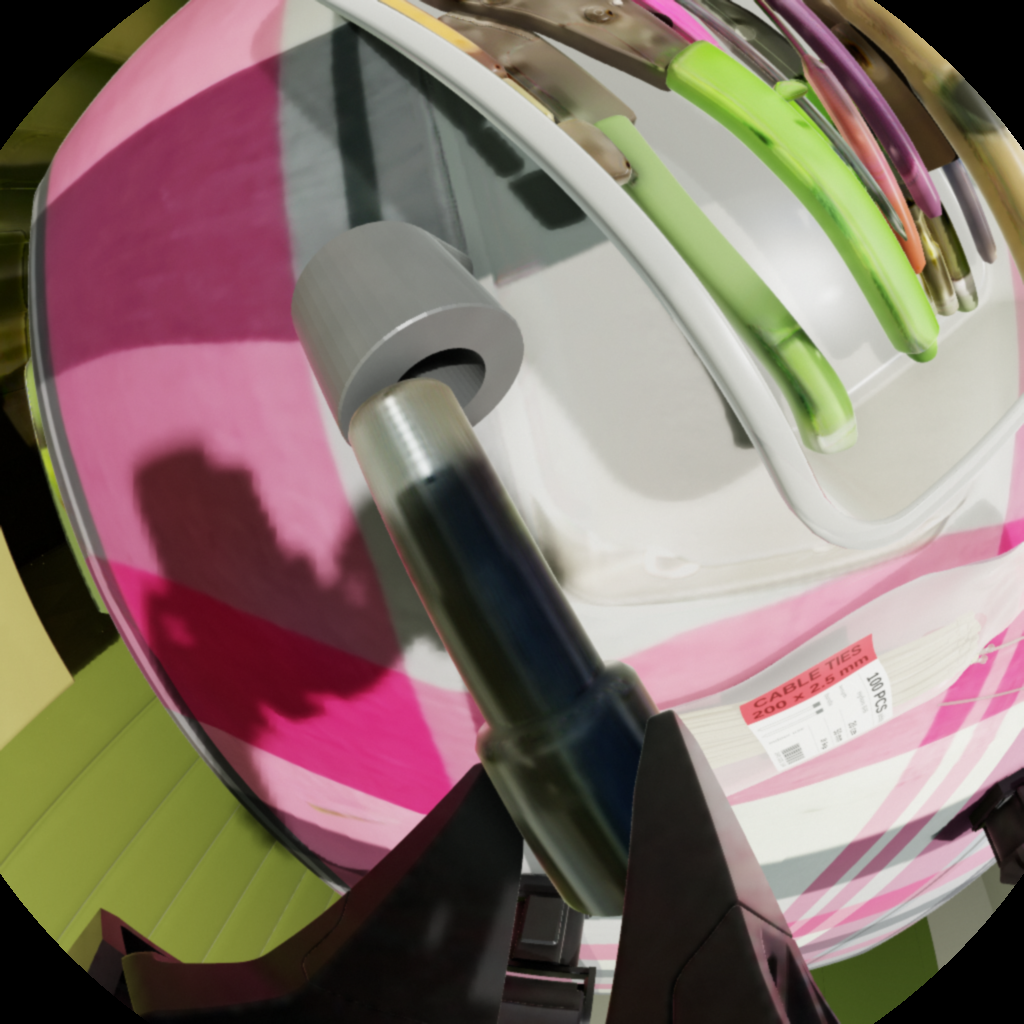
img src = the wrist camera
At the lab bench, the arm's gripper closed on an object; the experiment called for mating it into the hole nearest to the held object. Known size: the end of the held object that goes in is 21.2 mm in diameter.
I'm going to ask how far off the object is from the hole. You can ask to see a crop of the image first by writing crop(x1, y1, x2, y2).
crop(100, 270, 670, 840)
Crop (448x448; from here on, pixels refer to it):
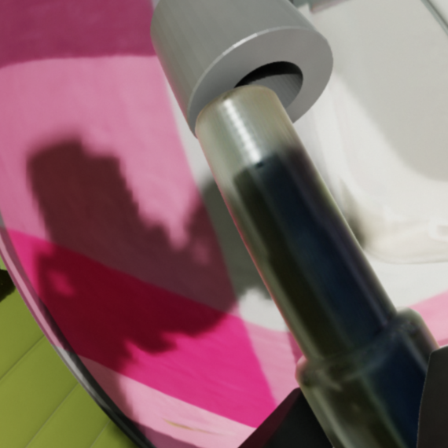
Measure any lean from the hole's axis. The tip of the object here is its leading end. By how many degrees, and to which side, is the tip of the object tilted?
5° to the right
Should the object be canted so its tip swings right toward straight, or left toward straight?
Left
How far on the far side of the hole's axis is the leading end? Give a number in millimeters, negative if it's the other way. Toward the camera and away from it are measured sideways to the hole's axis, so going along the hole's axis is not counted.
-6
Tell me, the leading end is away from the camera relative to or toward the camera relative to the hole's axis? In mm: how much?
toward, 6 mm
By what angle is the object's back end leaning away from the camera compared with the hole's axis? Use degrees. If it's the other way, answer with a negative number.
7
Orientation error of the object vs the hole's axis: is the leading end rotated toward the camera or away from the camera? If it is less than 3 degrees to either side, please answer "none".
toward
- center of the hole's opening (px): (265, 95)
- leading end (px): (234, 111)
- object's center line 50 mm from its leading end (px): (335, 309)
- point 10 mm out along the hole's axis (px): (284, 123)
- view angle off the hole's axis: 54 degrees
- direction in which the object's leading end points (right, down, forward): [-0.47, -0.87, 0.17]
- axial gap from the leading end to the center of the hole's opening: 3 mm
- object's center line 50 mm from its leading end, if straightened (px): (353, 301)
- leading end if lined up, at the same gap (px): (270, 103)
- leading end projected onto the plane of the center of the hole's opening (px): (229, 103)
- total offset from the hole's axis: 10 mm
